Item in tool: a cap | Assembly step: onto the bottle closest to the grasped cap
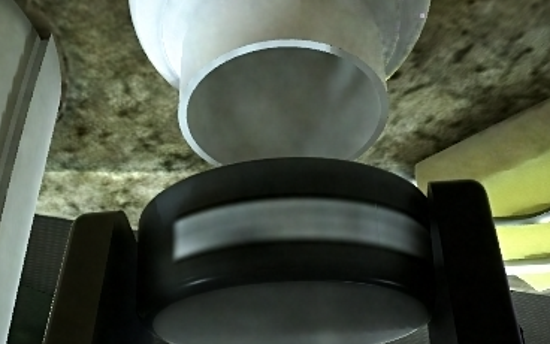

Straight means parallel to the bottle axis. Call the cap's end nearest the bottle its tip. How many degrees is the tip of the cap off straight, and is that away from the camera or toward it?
7°, toward the camera

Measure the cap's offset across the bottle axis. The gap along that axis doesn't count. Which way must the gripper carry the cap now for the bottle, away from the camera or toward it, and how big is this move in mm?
Toward the camera, 2 mm.

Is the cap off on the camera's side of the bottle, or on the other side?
the other side

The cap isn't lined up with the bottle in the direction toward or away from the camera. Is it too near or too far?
Too far
